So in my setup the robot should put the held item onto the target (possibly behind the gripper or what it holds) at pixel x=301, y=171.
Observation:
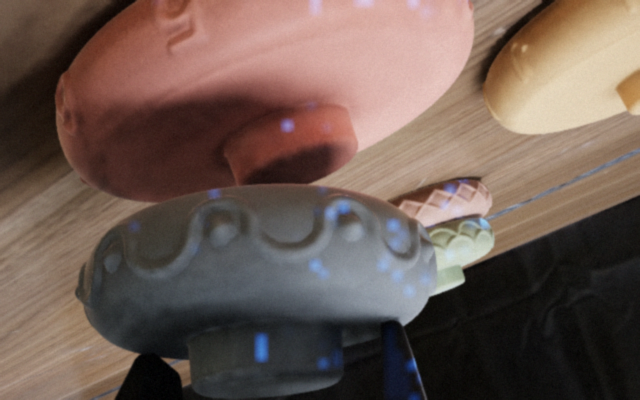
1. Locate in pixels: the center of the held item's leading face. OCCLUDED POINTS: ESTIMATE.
(259, 240)
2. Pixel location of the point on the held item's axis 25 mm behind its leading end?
(268, 379)
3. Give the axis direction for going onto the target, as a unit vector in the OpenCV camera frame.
[-0.33, -0.91, 0.24]
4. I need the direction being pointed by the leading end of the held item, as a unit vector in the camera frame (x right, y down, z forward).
[-0.09, -0.92, 0.38]
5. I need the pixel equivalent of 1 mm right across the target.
5.0
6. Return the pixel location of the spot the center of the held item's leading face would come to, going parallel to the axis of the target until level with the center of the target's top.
(237, 176)
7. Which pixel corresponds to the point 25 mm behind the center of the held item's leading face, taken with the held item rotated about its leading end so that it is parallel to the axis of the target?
(304, 373)
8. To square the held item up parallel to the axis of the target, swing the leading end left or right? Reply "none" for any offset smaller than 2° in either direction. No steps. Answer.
left
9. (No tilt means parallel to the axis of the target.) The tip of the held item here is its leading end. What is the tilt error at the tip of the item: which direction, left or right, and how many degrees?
Right, 14°
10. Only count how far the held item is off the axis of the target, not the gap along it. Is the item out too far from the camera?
No
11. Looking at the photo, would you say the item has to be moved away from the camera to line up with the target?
Yes
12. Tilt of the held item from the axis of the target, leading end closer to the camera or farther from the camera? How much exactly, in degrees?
farther, 8°
